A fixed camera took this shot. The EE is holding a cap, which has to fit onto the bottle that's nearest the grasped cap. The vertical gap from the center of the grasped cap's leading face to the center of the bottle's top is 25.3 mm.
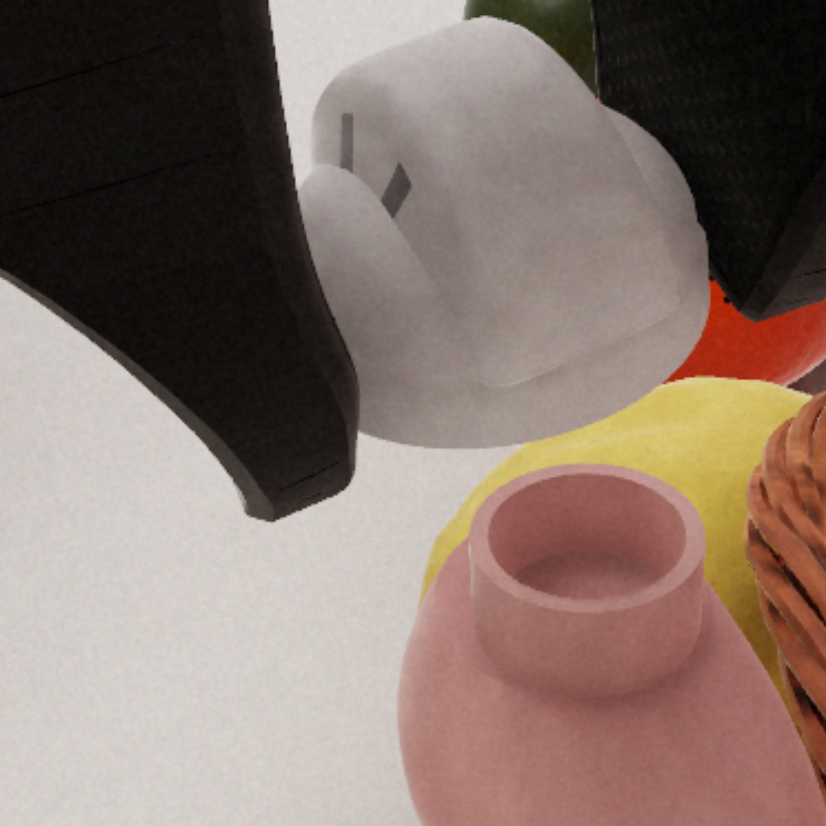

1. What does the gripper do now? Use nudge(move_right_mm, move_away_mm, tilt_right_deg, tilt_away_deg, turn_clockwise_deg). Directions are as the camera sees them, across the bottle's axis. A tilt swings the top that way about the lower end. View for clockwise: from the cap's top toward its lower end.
nudge(6.3, 8.3, 5, 4, 0)
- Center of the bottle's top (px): (585, 533)
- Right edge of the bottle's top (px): (706, 531)
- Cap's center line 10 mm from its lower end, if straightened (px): (490, 184)
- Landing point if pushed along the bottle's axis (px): (507, 603)
